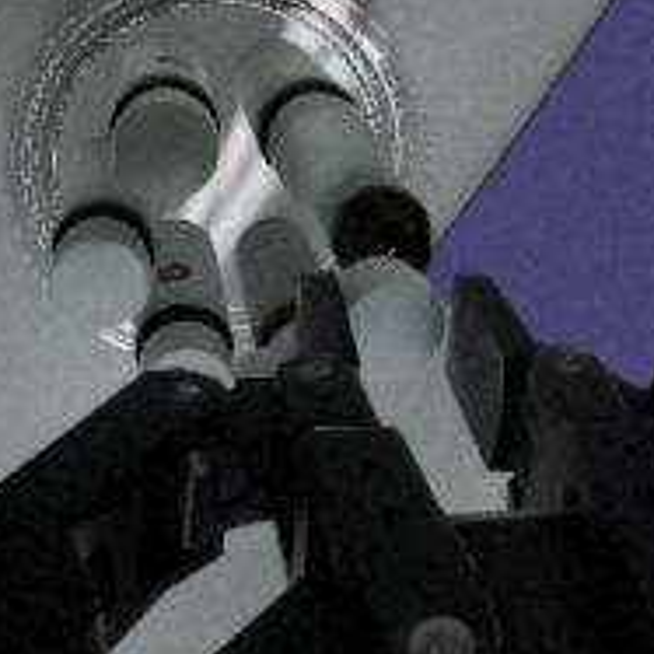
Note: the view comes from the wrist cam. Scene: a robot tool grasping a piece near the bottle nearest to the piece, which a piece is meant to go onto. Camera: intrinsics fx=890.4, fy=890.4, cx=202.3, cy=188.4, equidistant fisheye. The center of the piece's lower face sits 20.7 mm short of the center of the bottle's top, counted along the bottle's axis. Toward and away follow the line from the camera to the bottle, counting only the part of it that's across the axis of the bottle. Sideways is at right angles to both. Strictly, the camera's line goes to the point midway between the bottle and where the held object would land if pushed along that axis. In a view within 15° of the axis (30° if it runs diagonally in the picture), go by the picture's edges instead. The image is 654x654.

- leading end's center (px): (375, 303)
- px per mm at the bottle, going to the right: 4.5
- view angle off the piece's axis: 29 deg
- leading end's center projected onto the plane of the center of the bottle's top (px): (353, 262)
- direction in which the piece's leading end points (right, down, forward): [-0.06, -0.30, 0.95]
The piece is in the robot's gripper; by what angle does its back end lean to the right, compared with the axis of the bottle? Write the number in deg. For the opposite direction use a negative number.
+1
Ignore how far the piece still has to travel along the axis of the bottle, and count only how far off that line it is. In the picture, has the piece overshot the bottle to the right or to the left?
It has overshot to the left.
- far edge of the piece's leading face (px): (397, 340)
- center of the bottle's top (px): (393, 254)
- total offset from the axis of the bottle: 9 mm
